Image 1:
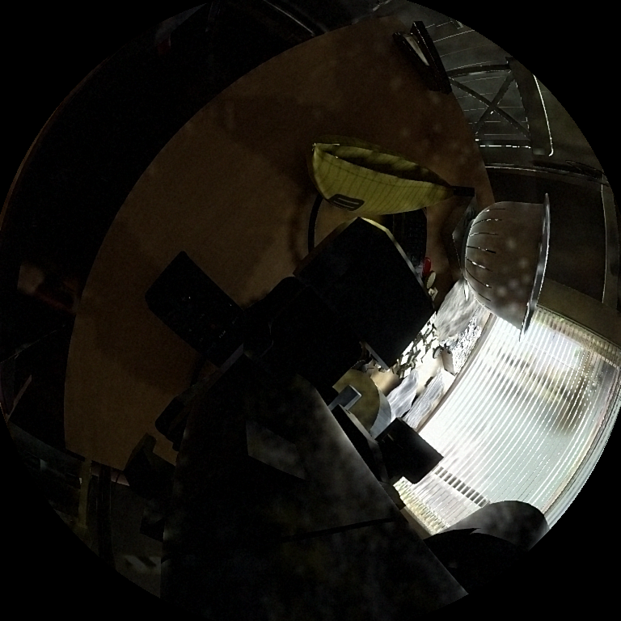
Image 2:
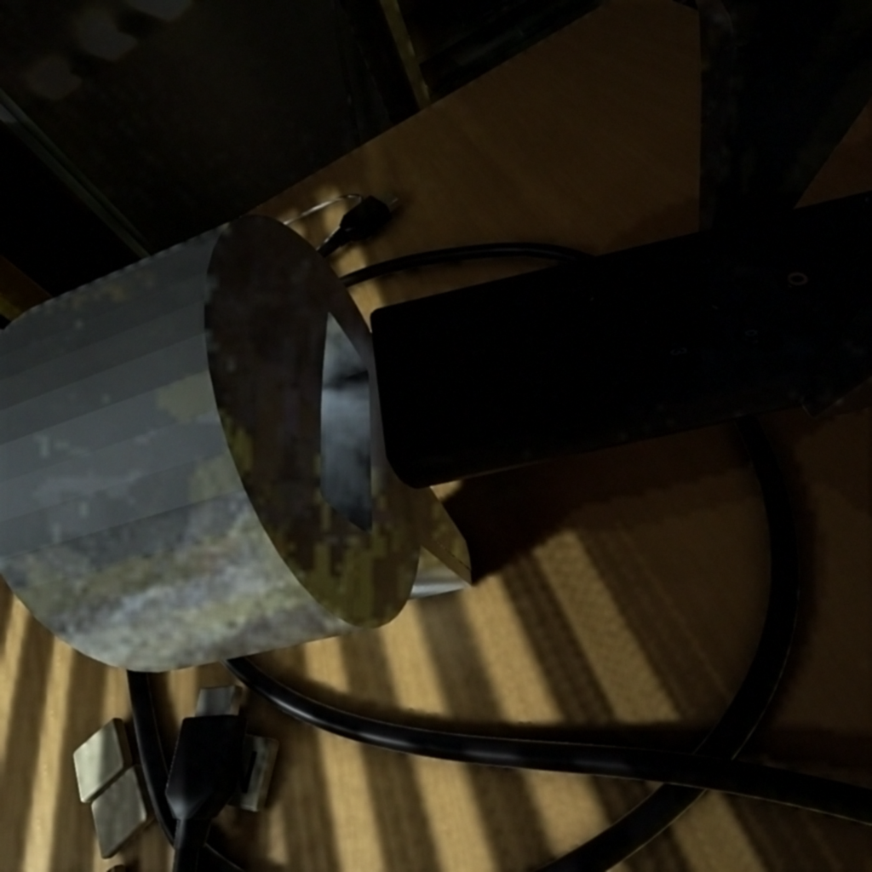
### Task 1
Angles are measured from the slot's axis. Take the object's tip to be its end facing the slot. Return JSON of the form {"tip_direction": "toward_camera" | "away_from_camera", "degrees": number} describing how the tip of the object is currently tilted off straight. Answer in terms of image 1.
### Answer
{"tip_direction": "toward_camera", "degrees": 10.0}
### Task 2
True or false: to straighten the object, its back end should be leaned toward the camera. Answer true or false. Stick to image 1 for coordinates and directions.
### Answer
true
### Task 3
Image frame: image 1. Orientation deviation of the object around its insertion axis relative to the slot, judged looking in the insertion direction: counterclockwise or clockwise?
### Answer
counterclockwise
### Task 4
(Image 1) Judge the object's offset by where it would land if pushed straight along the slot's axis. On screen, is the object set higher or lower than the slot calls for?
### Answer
lower
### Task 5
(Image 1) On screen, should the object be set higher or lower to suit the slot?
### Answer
higher
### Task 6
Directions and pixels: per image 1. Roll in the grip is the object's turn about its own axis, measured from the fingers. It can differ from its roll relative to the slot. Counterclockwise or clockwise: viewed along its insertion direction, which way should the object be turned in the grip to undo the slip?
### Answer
It should be turned clockwise in the grip.
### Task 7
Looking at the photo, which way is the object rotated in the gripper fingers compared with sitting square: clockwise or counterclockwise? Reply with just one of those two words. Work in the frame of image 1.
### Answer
counterclockwise
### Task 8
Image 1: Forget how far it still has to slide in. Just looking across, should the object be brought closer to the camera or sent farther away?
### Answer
closer
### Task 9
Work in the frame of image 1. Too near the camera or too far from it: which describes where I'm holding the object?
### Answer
Too far from it.
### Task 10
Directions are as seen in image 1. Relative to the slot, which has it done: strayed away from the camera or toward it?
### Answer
away
